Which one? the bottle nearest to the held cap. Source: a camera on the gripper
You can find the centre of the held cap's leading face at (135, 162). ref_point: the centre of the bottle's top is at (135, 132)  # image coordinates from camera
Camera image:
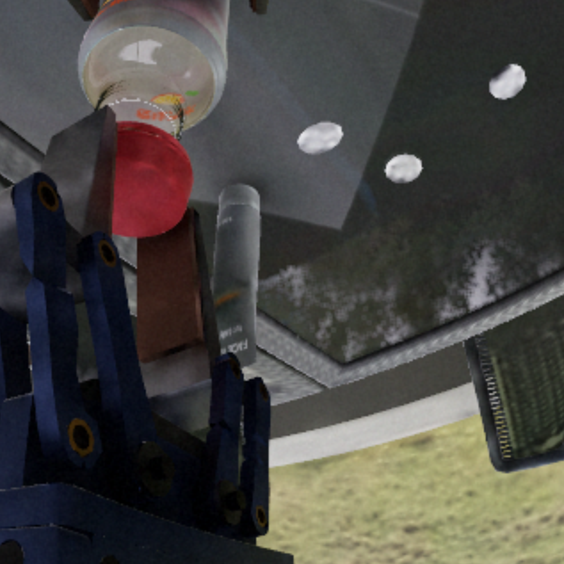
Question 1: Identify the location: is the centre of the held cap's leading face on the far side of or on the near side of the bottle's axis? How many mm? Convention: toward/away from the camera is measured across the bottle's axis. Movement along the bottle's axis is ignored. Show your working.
Leading end at (135, 162), bottle at (135, 132)
Gap along the axis ≈ 11.5 mm
Pushed straight on, it lands at (140, 139)
Its miss has a component of 5.7 px to the far side
Scale that way ≈ 2.18 px/mm
Offset = 5.7 / 2.18 = 2.6 mm
So: far side, 2.6 mm
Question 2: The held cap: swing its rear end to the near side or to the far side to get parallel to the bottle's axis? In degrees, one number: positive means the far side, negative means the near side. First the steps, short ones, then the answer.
If it were straight, the held cap would be seen about 44° from end-on
It's seen about 45° from end-on
Its rear end leans 45 - 44 = 1° to the far side, so its leading end points to the near side
So: -1
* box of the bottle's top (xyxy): [93, 97, 178, 164]
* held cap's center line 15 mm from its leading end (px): (127, 195)
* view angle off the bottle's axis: 41°
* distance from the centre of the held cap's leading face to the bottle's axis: 3.4 mm
